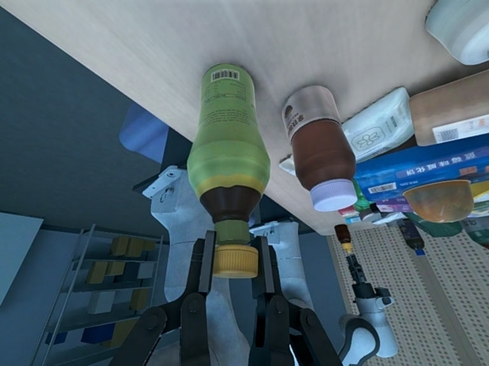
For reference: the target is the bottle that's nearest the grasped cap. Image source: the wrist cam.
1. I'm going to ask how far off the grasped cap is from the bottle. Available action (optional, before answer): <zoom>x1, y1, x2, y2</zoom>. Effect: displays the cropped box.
<zoom>190, 210, 290, 310</zoom>
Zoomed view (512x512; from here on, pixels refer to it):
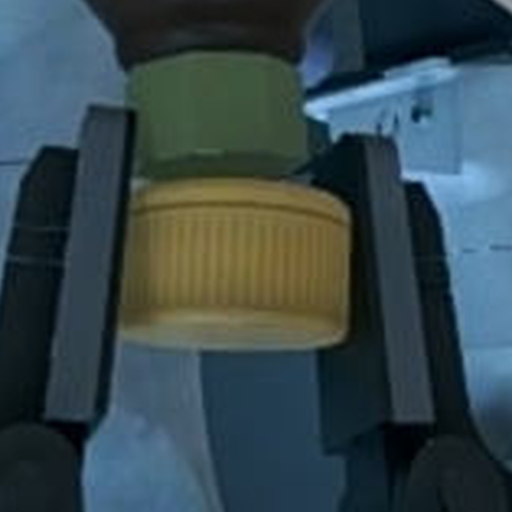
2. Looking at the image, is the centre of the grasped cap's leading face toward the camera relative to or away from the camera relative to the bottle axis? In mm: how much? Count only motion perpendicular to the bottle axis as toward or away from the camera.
Unclear from this view: somewhere between 4.0 mm toward and 7.0 mm away. I'd look again from closer, or from another side.
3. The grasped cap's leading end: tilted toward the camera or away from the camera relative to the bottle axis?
Away
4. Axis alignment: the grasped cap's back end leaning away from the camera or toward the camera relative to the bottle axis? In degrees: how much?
Toward, 5 degrees
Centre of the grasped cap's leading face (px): [234, 206]
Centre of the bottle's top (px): [214, 169]
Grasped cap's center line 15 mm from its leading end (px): [228, 327]
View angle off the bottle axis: 80 degrees
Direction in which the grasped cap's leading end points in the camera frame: [0.02, -0.83, 0.56]
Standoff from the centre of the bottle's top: 5.1 mm
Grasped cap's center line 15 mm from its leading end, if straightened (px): [238, 327]
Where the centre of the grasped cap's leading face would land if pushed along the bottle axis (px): [233, 168]
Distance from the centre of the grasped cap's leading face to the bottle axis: 2.5 mm
